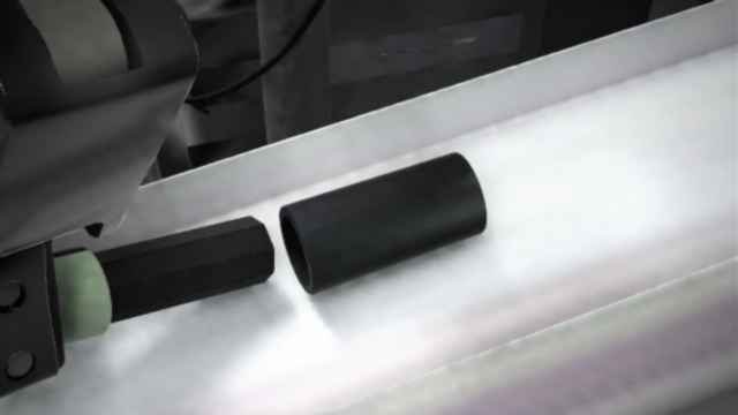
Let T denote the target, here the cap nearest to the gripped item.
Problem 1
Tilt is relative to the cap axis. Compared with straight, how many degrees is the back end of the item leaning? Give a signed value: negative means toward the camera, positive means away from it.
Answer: -19°
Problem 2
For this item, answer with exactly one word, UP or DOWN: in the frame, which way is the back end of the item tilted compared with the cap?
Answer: UP
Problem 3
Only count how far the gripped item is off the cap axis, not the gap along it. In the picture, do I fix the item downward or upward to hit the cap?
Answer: Fix it downward in the picture.
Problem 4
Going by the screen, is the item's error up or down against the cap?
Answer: The error is up on the screen.
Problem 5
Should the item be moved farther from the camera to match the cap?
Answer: No
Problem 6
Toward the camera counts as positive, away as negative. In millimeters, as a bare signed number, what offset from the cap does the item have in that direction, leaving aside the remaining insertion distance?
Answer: -4
